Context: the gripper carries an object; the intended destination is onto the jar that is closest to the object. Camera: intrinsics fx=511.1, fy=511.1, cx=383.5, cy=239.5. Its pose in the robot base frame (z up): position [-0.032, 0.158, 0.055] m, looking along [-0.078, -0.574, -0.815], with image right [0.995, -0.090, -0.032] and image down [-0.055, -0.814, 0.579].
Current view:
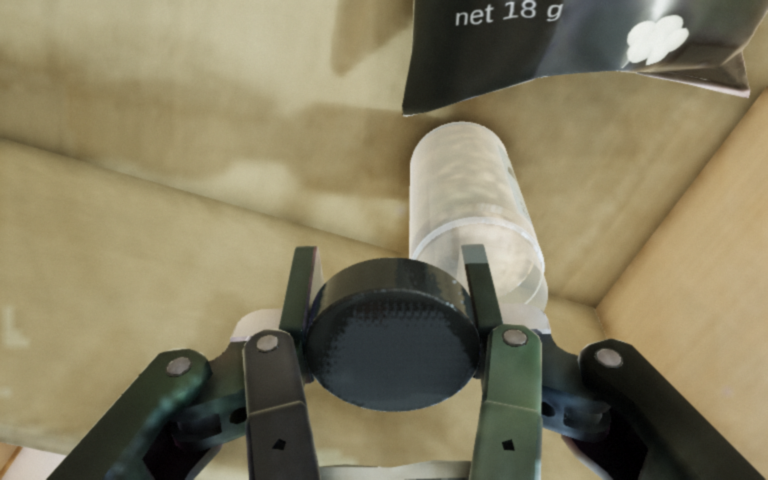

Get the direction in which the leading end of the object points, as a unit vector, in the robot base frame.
[-0.01, -0.01, -1.00]
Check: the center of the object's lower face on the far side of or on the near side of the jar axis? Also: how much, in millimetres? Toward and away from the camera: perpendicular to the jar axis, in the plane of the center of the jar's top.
Near side, 7 mm
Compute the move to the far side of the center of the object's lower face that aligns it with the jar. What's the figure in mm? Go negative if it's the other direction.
7
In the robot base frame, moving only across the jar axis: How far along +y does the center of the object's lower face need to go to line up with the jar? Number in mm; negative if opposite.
-6
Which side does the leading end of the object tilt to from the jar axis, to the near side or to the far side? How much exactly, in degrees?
Far side, 1°
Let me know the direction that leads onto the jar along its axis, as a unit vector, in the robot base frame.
[0.00, 0.00, -1.00]
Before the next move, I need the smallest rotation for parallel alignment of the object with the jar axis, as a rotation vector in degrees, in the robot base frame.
[1, -1, 0]
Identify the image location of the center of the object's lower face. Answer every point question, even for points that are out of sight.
x=392, y=322
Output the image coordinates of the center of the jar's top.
x=480, y=301
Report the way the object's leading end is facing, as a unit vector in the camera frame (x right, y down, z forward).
[0.02, -0.57, 0.82]
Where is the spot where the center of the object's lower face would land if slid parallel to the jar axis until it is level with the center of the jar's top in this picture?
x=393, y=289
